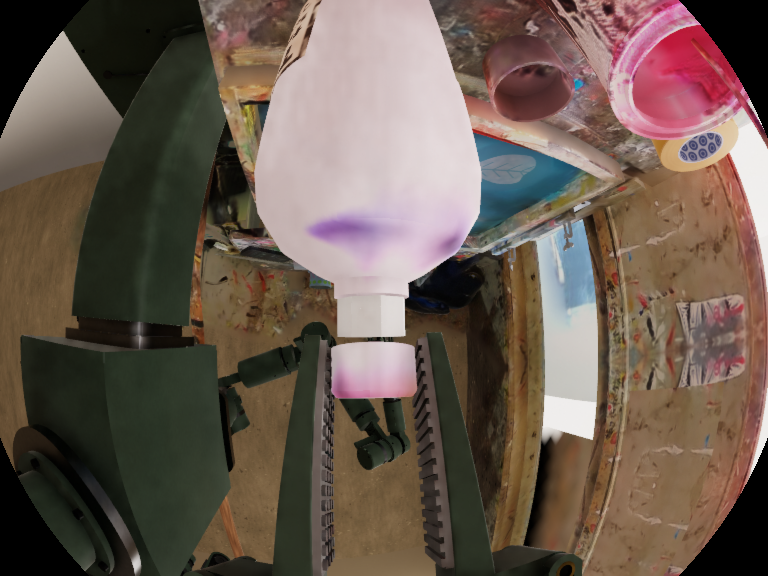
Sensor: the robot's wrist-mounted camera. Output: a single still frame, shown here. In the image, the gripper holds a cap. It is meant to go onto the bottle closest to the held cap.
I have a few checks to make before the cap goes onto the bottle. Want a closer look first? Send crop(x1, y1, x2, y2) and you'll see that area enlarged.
crop(320, 290, 440, 410)
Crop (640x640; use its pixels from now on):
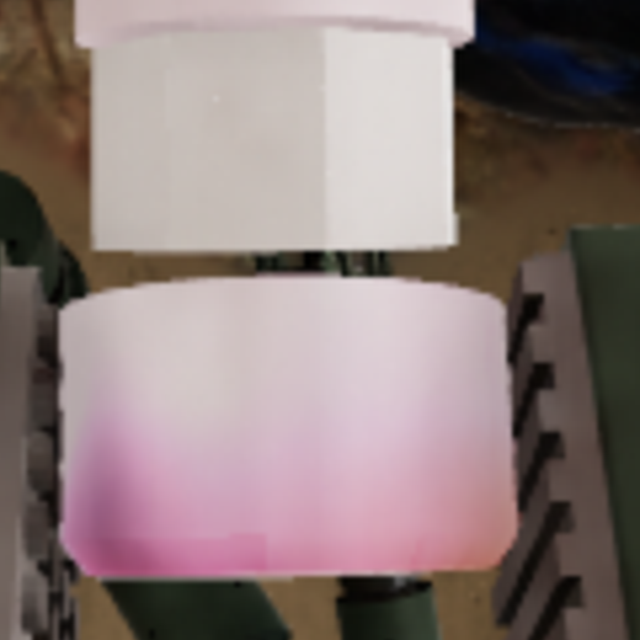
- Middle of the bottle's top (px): (278,248)
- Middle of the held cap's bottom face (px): (283,319)
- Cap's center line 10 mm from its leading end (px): (287,479)
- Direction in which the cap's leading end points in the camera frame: [-0.03, -0.92, 0.39]
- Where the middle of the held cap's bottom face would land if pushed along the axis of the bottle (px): (282,248)
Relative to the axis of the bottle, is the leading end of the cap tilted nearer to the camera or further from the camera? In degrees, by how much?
14° further
